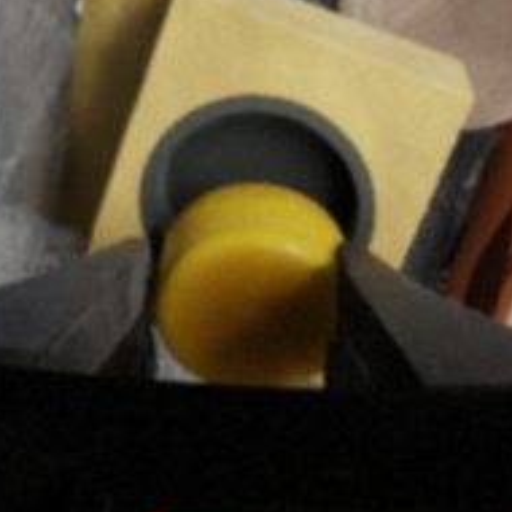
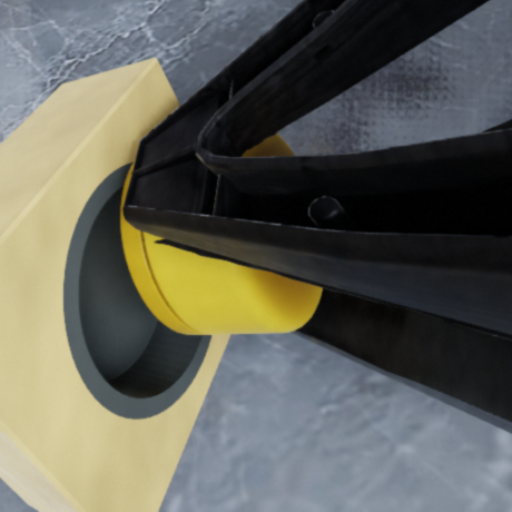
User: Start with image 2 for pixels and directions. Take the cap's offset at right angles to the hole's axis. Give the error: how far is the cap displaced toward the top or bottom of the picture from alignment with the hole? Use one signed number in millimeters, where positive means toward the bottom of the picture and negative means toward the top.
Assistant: -7.9 mm
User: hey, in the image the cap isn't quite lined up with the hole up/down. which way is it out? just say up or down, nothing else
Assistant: up
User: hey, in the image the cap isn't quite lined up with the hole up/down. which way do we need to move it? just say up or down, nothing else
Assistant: down
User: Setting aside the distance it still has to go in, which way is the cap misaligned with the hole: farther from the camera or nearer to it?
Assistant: Farther
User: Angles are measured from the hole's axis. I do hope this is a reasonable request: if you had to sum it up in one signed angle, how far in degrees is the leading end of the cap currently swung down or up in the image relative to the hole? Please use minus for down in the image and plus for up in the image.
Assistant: -8°
